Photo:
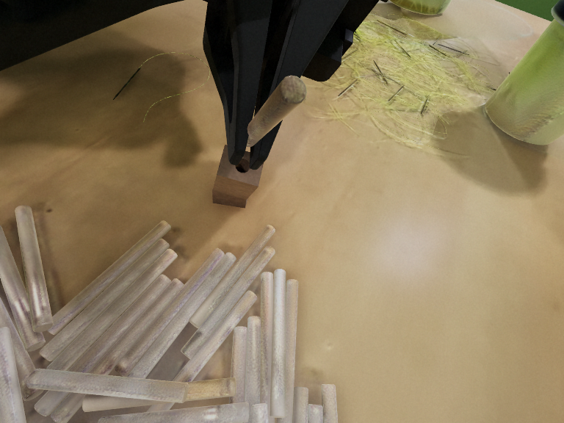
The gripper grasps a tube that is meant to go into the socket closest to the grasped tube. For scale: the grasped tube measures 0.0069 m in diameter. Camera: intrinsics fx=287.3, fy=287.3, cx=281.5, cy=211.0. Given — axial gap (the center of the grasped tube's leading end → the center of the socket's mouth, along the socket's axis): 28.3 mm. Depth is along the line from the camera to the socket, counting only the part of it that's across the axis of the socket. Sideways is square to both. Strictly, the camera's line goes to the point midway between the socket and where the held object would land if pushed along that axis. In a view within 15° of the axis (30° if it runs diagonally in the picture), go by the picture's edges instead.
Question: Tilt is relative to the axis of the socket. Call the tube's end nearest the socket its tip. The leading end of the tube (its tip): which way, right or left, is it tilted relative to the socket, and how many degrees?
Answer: Left, 5°
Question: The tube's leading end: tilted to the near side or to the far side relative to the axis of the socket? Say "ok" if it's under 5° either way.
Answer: far side
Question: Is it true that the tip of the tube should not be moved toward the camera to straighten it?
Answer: No
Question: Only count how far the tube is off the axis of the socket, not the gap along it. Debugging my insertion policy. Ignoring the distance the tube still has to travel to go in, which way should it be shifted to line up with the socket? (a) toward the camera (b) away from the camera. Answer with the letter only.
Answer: a
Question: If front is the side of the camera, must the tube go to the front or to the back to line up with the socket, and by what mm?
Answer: To the front, 1.2 mm.
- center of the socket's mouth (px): (242, 165)
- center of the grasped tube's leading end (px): (247, 139)
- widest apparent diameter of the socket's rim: 15 px
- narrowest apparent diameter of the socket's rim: 14 px
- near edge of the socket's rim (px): (239, 172)
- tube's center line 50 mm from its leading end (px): (289, 94)
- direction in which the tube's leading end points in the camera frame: [-0.32, -0.02, 0.95]
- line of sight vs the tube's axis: 17°
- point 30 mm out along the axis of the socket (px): (254, 143)
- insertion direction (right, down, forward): [-0.29, 0.15, 0.95]
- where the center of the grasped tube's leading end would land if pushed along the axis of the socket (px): (238, 160)
